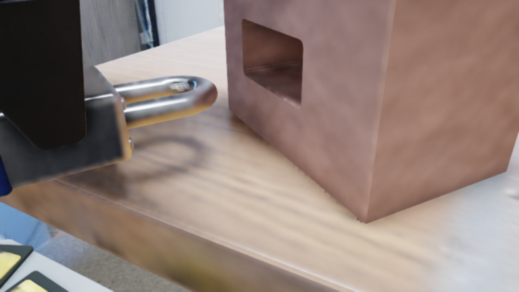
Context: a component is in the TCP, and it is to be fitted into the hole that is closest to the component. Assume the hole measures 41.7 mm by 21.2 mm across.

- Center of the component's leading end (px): x=214, y=87
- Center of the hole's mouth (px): x=268, y=60
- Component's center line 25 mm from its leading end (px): x=139, y=101
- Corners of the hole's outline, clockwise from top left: x=241, y=17, x=303, y=40, x=300, y=110, x=243, y=74
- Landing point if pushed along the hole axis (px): x=261, y=79
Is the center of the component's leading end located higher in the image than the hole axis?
No
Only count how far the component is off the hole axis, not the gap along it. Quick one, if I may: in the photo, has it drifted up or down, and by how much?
Down, 6.0 mm
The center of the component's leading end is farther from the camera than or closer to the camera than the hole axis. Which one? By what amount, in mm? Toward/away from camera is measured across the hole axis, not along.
7.6 mm farther
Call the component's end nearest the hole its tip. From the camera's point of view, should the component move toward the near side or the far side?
Toward the near side.
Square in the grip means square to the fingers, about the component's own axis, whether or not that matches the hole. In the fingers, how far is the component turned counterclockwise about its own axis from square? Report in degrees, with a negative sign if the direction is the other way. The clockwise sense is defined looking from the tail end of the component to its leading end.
-4
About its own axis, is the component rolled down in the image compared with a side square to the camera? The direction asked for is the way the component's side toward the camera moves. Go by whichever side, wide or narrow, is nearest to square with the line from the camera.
Yes
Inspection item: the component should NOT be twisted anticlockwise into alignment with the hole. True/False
True
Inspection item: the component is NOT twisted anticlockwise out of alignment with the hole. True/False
False
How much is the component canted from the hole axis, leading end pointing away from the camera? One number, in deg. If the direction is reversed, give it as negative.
+2
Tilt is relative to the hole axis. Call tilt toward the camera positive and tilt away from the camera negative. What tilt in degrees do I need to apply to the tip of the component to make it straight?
+2°
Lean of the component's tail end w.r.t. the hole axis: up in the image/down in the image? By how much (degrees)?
1° down
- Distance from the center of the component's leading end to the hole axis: 9.7 mm
